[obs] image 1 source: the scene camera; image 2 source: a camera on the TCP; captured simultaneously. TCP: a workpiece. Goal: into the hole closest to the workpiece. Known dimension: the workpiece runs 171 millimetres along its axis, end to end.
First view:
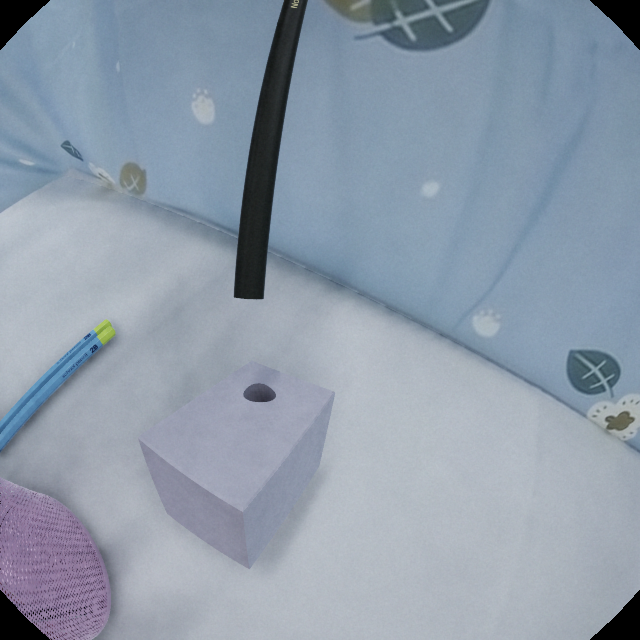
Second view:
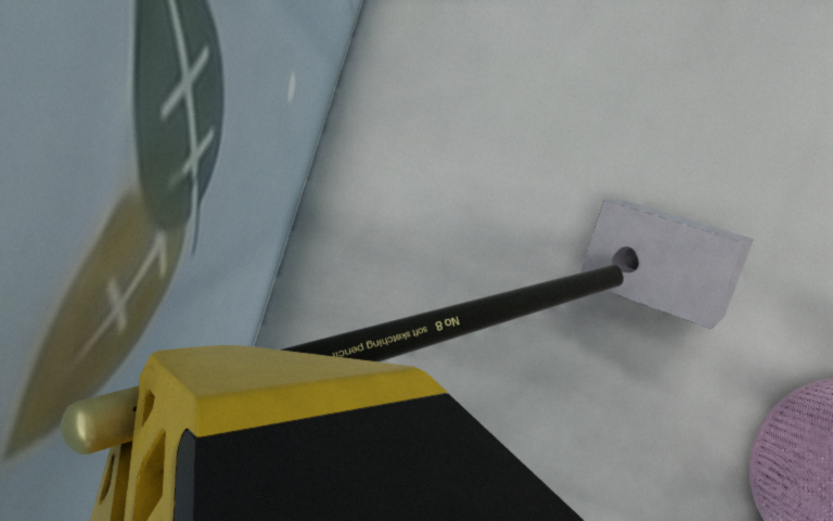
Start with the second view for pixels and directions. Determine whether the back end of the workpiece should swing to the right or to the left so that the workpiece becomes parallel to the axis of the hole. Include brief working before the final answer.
Leading end at [612, 276]
50 mm back along its center line: [531, 299]
If it were straight, that would be at [561, 290]
The difference has a component of 31.1 px to the left
At about 3.71 px/mm, that's 31.1 / 3.71 = 8.4 mm
Its back end leans asin(8.4 / 50) = 10° that way, so its leading end points to the right
Answer: right
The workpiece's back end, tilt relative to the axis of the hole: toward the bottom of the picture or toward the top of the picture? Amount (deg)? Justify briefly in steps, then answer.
Leading end at [612, 276]
50 mm back along its center line: [531, 299]
If it were straight, that would be at [561, 290]
The difference has a component of 11.1 px toward the bottom of the picture
At about 3.85 px/mm, that's 11.1 / 3.85 = 2.9 mm
Its back end leans asin(2.9 / 50) = 3° that way, so its leading end points toward the top of the picture
Answer: down, 3 deg
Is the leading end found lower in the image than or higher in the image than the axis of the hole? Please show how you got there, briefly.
Leading end at [612, 276], hole at [625, 260]
Gap along the axis ≈ 28.9 mm
Pushed straight in, it lands at [634, 270]
Its miss has a component of 9.4 px toward the bottom of the picture
Scale that way ≈ 2.84 px/mm
Offset = 9.4 / 2.84 = 3.3 mm
Answer: lower
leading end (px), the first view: [248, 297]
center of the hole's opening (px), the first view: [259, 392]
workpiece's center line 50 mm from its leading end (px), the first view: [272, 102]
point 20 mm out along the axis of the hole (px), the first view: [263, 329]
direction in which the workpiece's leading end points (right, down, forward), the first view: [-0.10, 0.98, 0.19]
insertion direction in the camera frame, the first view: [-0.14, 0.93, 0.35]
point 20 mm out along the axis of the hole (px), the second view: [610, 263]
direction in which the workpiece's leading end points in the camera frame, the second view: [0.64, -0.11, 0.76]
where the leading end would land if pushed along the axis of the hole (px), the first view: [245, 396]
